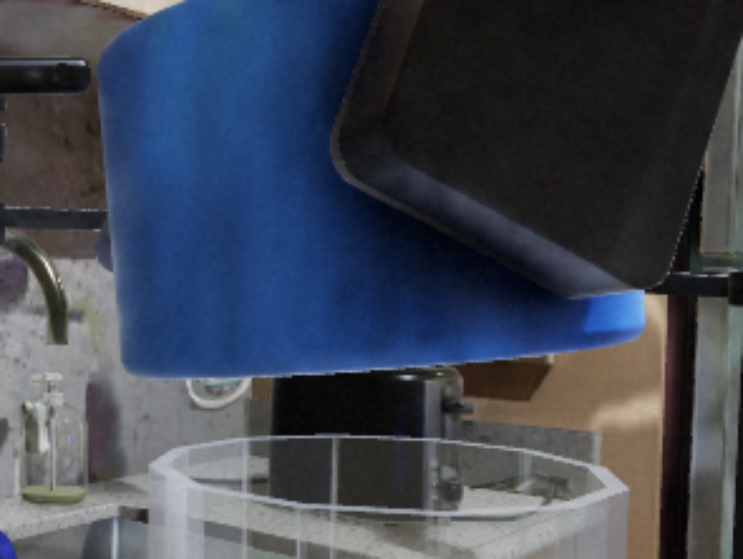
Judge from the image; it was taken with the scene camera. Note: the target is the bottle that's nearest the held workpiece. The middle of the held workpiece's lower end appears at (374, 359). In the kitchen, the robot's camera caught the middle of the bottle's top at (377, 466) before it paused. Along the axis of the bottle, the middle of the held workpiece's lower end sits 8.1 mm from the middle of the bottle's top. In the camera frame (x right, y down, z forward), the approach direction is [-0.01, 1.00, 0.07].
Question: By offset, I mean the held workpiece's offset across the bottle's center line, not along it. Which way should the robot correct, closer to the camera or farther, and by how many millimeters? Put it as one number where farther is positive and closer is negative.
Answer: -5 mm

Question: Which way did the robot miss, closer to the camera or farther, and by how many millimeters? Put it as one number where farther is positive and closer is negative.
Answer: +5 mm

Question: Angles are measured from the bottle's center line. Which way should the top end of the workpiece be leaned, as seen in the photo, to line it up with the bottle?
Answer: Right

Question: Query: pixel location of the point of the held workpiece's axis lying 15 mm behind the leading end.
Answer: (360, 178)

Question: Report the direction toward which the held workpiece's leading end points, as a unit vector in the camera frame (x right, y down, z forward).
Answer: [0.09, 1.00, 0.04]

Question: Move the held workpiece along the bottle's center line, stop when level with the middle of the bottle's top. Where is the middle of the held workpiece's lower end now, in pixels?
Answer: (371, 456)

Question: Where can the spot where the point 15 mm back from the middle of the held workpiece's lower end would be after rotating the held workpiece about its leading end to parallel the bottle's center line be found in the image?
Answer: (378, 177)
